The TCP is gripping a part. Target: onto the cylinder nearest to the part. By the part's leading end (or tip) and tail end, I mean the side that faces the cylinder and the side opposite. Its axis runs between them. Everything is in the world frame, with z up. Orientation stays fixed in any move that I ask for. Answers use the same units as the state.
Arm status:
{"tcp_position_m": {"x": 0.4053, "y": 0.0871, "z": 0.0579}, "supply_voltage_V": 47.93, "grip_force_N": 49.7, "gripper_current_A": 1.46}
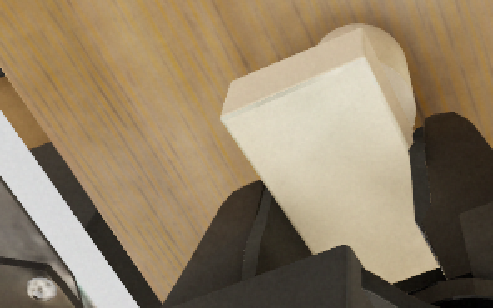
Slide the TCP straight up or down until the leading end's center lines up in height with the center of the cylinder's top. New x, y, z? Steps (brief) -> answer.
Now at {"x": 0.4053, "y": 0.0871, "z": 0.0579}
Move by {"x": 0.0000, "y": 0.0000, "z": -0.0238}
x: 0.4053 + 0.0000 = 0.4053
y: 0.0871 + 0.0000 = 0.0871
z: 0.0579 - 0.0238 = 0.0341
=> {"x": 0.4053, "y": 0.0871, "z": 0.0341}
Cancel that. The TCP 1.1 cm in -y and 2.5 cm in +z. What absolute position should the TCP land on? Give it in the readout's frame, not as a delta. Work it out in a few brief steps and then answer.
Now at {"x": 0.4053, "y": 0.0871, "z": 0.0579}
Move by {"x": 0.0000, "y": -0.0110, "z": 0.0250}
x: 0.4053 + 0.0000 = 0.4053
y: 0.0871 - 0.0110 = 0.0761
z: 0.0579 + 0.0250 = 0.0829
=> {"x": 0.4053, "y": 0.0761, "z": 0.0829}
